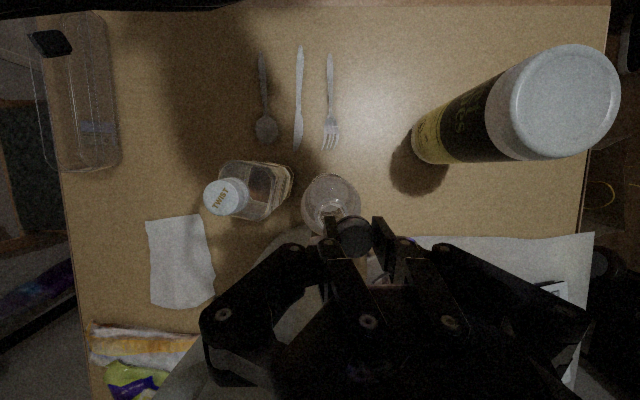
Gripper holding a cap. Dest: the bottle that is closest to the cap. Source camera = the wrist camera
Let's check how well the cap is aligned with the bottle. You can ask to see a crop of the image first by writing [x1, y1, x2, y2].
[300, 160, 410, 270]
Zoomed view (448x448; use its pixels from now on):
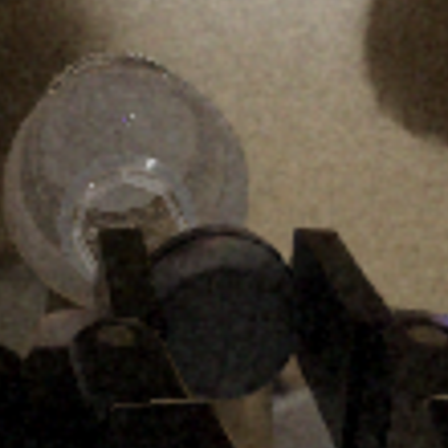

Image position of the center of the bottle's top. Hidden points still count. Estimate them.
x=128, y=231

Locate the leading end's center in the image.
x=212, y=303

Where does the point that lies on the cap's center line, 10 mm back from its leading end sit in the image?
x=223, y=330

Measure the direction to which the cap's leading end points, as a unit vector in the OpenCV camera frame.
[-0.04, -0.31, 0.95]

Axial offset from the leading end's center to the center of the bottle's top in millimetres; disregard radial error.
Can't tell exactly when looking along the axis: probably 35 to 57 mm. A side view would help.

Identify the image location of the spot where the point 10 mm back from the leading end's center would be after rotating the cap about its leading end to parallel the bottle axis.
x=219, y=320

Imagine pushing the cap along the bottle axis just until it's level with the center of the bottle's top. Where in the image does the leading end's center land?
x=192, y=253

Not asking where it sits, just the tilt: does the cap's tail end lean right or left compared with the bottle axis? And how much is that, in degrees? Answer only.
right, 3.4°

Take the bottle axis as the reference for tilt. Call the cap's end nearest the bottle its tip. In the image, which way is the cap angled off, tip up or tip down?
Tip up

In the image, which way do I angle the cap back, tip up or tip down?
Tip down

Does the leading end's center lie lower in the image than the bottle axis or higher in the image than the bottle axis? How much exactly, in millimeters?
lower, 4.7 mm

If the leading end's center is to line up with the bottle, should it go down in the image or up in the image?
up
